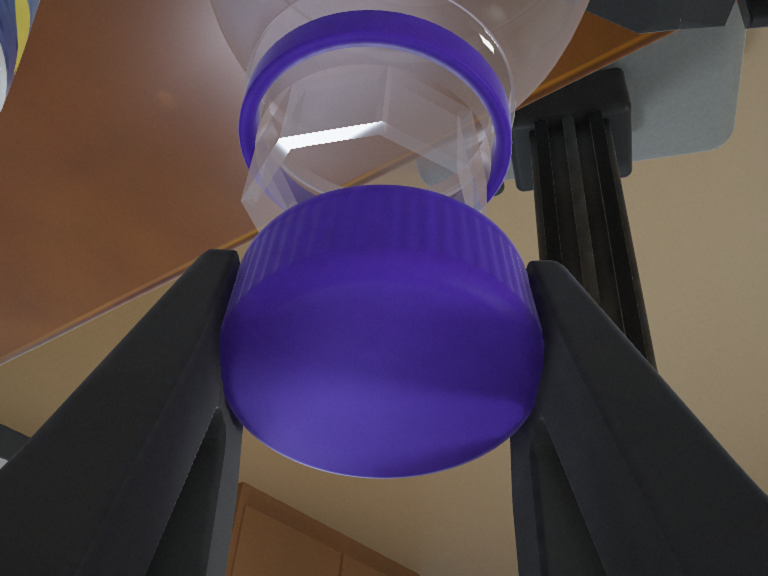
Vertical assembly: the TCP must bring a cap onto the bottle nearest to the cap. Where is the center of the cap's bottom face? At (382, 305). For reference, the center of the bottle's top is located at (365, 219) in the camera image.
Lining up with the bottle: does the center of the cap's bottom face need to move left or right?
Left

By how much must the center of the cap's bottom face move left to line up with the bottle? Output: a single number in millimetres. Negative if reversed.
+2.6

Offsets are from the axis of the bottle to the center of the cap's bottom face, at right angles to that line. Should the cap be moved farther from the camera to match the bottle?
No

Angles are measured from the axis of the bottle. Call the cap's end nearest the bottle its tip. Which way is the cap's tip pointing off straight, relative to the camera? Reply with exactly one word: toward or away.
away

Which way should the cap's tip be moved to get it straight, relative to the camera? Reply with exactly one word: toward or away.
toward

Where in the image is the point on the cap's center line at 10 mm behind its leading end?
(381, 380)

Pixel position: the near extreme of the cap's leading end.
(395, 183)

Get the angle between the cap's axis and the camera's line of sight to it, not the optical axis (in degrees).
43

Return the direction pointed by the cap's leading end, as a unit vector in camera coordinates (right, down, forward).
[0.01, -0.67, 0.75]

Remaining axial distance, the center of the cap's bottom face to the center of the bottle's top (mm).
5.2 mm

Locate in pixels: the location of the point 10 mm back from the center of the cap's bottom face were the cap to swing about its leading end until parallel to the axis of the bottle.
(374, 390)

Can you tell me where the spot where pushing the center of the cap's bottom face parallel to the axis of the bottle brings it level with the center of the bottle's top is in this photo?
(385, 266)
